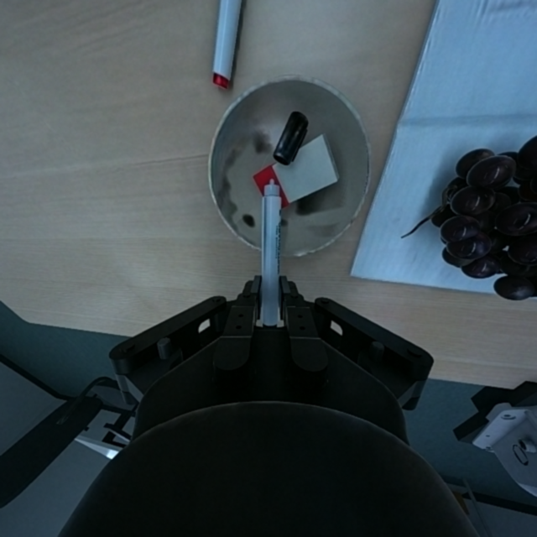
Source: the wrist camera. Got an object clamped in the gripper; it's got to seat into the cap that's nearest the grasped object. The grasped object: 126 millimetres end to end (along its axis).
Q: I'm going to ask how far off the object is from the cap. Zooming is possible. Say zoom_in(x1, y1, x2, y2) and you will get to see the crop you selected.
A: zoom_in(190, 110, 320, 240)
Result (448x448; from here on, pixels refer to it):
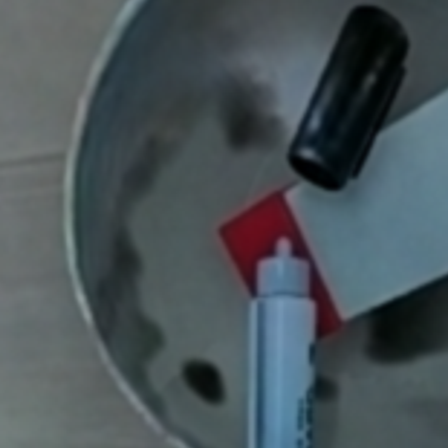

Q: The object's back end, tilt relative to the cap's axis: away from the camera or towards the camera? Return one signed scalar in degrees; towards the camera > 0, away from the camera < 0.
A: 3
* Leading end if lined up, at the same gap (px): (283, 243)
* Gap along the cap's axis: 15.9 mm
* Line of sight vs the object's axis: 76 deg
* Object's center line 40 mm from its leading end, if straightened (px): (209, 404)
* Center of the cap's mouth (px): (314, 174)

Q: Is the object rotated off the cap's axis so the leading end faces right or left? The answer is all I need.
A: Left
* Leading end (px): (284, 238)
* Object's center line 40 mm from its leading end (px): (281, 421)
